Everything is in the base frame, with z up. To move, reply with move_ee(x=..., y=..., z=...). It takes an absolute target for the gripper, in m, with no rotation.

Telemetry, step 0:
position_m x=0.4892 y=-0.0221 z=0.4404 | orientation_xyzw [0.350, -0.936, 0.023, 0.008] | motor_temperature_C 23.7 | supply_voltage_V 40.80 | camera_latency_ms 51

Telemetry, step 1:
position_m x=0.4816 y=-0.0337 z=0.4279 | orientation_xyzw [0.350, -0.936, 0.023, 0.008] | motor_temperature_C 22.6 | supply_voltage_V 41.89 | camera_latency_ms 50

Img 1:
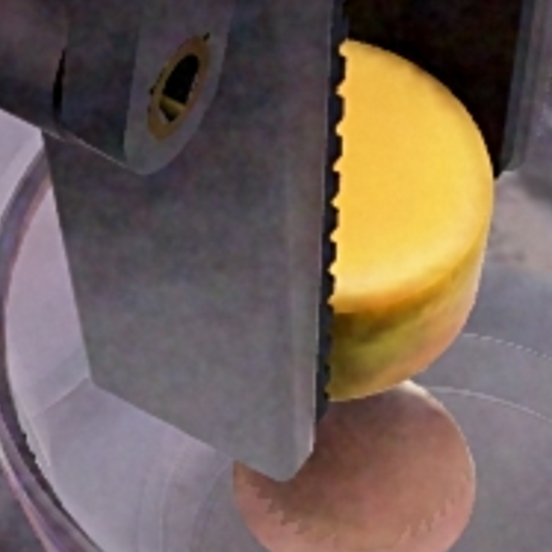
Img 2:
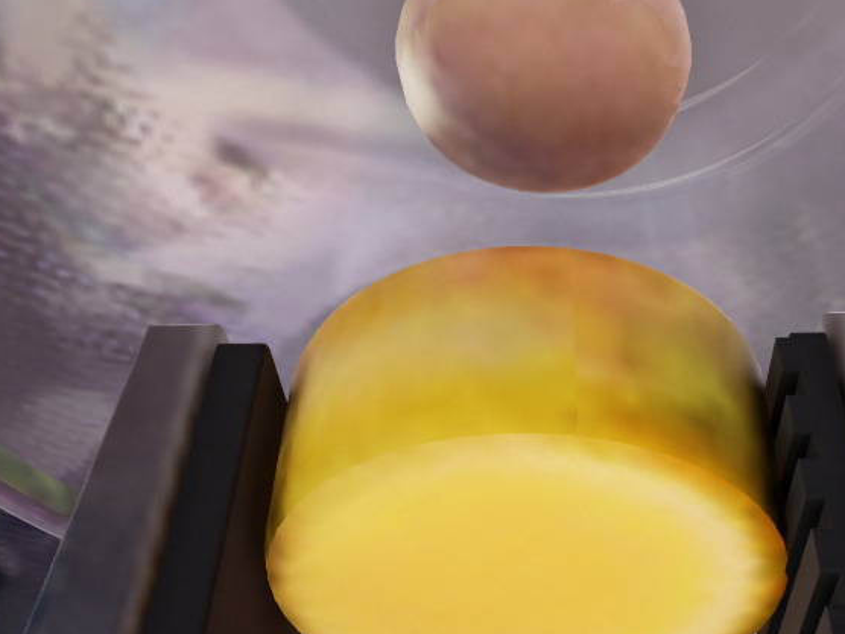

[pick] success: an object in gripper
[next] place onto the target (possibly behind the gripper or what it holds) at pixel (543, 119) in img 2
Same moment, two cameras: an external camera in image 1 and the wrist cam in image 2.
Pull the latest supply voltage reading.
41.89 V
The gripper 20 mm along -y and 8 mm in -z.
move_ee(x=0.4816, y=-0.0537, z=0.4199)
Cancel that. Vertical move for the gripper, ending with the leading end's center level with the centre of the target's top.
move_ee(x=0.4816, y=-0.0337, z=0.4052)
